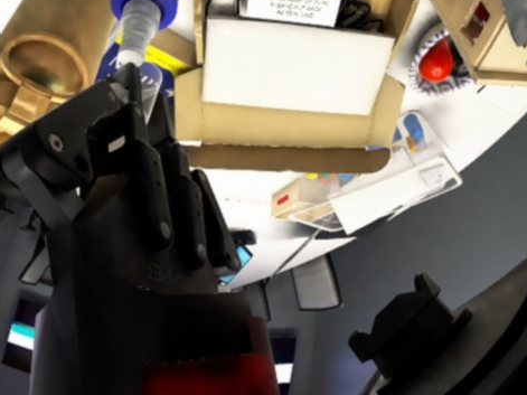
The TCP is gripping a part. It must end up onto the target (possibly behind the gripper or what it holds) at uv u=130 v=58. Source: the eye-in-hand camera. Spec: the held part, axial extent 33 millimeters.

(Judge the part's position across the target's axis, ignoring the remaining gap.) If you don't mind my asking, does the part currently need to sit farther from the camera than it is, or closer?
farther
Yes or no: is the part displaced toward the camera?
Yes
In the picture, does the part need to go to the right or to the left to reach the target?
It needs to go to the left.
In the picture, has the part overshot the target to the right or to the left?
It has overshot to the right.
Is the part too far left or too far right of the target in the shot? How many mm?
Right, 7.9 mm
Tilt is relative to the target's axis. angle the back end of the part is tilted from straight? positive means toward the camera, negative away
+4°
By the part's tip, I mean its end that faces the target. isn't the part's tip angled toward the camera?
no
